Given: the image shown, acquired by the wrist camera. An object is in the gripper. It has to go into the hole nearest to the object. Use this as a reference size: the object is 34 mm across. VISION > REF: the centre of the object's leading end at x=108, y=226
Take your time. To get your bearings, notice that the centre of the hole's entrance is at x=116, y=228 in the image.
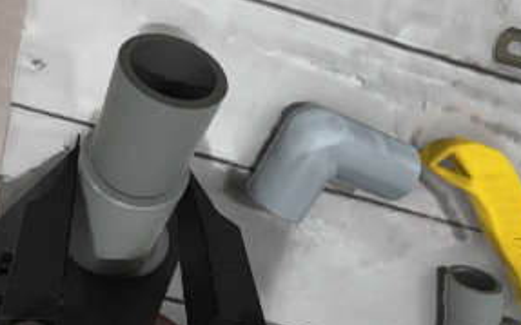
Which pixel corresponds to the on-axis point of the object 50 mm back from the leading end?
x=145, y=138
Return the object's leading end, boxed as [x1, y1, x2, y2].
[60, 186, 153, 275]
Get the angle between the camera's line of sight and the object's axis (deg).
30.6 degrees
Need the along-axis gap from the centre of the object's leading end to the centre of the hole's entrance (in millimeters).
5.4 mm
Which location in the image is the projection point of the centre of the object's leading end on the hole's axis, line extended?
x=120, y=218
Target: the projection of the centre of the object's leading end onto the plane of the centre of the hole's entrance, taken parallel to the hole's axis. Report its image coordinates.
x=105, y=237
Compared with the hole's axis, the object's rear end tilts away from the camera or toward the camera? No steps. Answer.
Toward
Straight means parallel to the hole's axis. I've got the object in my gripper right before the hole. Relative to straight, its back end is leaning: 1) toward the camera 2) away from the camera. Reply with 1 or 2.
1
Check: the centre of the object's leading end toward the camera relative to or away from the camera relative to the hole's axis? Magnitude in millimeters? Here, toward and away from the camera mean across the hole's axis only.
Toward, 5.6 mm
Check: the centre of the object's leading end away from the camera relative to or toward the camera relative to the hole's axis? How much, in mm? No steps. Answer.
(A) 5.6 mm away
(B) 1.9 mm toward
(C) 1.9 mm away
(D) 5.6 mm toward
D
